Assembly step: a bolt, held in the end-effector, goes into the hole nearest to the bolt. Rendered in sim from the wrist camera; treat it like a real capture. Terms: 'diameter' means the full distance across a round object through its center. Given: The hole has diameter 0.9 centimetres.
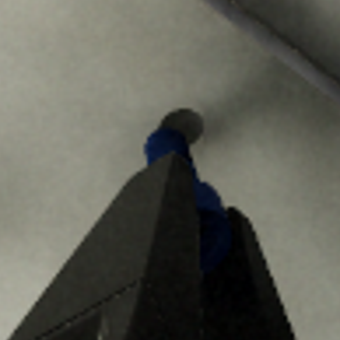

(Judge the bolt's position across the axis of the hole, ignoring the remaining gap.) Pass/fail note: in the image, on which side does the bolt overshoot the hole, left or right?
Left
